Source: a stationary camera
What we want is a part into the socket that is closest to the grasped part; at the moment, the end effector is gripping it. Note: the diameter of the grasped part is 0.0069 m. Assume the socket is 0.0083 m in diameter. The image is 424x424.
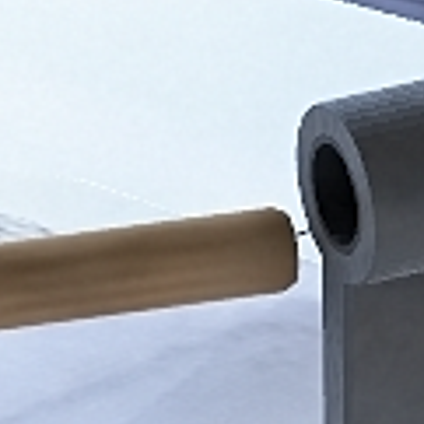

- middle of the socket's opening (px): (334, 194)
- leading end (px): (291, 247)
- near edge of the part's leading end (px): (300, 245)
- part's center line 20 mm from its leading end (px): (48, 280)
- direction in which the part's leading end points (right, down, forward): [0.98, -0.13, 0.18]
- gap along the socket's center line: 1.2 mm
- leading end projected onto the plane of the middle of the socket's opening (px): (304, 245)
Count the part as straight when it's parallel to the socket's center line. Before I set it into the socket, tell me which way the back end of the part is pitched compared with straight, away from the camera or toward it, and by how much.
Away from the camera by 8°
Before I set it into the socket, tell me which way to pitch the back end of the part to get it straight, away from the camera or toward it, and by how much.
Toward the camera by 8°
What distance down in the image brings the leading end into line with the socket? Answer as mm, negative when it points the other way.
-3.4
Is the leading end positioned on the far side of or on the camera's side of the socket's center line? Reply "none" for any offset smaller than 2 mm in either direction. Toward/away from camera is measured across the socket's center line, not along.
far side
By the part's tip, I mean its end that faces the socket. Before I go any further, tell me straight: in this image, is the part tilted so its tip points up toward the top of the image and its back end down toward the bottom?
No
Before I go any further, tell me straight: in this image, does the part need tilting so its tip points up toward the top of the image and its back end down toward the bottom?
Yes
